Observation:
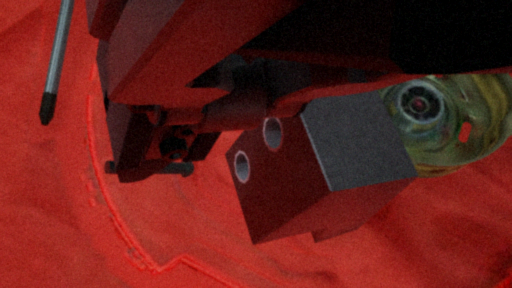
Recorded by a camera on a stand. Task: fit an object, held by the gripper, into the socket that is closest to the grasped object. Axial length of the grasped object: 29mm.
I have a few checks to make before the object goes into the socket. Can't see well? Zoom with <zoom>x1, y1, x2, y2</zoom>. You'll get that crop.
<zoom>150, 90, 280, 220</zoom>
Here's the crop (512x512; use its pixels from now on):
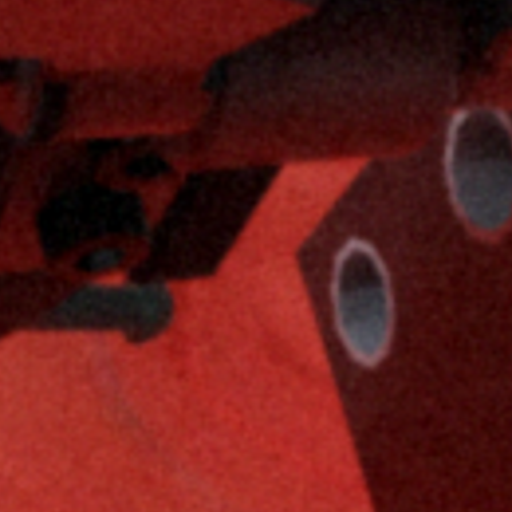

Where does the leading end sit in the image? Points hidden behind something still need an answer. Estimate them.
(160, 308)

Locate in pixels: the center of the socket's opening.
(362, 302)

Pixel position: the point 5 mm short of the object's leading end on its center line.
(110, 308)

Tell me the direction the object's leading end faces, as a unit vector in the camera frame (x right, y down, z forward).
[0.73, 0.05, 0.68]

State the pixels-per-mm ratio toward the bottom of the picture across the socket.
11.1

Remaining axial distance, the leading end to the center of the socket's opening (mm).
19.0 mm

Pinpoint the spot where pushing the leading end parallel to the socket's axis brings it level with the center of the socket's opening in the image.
(357, 285)

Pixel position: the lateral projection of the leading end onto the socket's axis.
(164, 327)

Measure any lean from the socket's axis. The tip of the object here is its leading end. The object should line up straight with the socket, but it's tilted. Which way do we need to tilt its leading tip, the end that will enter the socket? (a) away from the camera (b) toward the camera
b

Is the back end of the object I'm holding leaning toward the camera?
Yes.

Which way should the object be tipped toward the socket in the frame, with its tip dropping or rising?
rising

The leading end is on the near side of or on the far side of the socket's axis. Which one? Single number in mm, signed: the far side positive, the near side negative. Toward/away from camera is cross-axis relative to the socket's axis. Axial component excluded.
0.4
